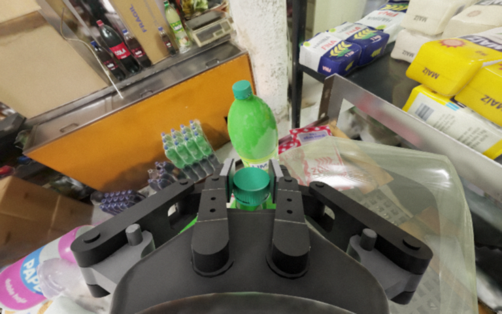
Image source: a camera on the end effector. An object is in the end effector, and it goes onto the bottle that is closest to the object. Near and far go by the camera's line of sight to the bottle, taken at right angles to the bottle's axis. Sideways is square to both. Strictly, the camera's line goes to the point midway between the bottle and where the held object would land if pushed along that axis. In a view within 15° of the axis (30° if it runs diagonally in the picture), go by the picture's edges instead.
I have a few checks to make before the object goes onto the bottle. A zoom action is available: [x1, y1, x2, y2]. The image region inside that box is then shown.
[210, 140, 310, 240]
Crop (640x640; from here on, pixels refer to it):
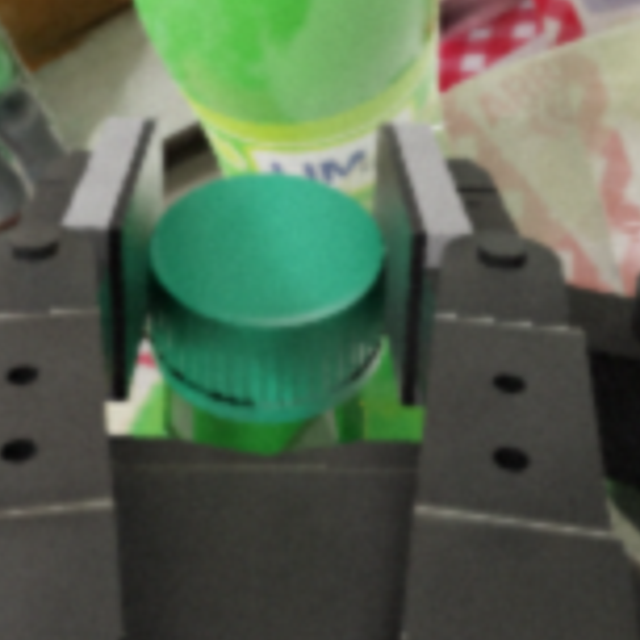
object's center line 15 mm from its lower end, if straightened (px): [242, 280]

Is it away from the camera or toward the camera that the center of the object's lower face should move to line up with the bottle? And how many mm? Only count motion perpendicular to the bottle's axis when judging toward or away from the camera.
away, 3.3 mm

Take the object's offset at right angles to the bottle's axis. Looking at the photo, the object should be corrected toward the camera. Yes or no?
No
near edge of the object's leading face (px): [320, 414]

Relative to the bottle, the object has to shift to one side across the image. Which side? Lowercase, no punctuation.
left

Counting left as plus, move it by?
6.7 mm

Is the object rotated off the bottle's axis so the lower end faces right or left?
left

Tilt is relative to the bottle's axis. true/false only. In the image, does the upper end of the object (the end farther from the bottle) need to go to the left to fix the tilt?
true

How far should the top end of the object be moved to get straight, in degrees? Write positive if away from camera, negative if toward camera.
-13°

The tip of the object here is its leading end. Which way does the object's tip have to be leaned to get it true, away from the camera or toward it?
Away
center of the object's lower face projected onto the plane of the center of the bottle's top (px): [290, 385]
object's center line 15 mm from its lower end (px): [266, 247]
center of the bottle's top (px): [241, 388]
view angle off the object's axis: 45°
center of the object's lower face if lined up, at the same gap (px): [212, 335]
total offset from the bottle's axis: 7.5 mm
